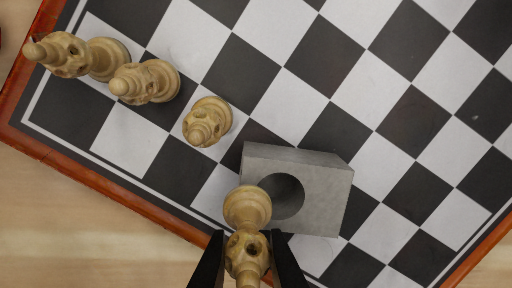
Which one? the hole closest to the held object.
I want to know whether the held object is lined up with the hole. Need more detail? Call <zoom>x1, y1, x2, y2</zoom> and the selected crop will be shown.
<zoom>150, 78, 360, 288</zoom>
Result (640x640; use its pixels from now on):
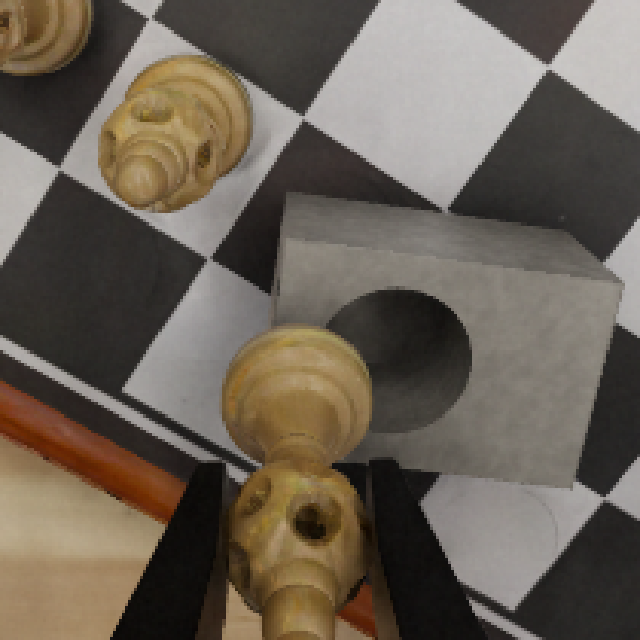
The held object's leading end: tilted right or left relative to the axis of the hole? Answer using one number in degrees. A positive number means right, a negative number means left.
1
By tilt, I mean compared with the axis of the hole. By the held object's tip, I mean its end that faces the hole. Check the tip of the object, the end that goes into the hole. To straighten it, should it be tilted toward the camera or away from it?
Away from it
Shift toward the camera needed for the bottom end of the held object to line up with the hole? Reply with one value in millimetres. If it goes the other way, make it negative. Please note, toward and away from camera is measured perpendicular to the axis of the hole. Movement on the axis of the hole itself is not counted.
0.1
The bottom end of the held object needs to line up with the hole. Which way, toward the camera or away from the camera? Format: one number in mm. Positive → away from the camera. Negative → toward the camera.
-0.1
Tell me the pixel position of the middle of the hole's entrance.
(393, 362)
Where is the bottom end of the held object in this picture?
(297, 384)
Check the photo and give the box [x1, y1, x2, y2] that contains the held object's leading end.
[226, 321, 368, 445]
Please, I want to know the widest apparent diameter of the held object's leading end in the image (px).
143
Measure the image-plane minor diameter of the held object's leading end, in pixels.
124
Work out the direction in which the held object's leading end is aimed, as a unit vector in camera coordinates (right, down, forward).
[-0.02, -0.33, 0.95]
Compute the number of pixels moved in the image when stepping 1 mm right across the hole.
5.1
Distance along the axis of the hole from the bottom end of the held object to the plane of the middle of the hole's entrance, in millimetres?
3.9 mm
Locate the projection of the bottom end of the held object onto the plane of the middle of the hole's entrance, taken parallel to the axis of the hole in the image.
(297, 375)
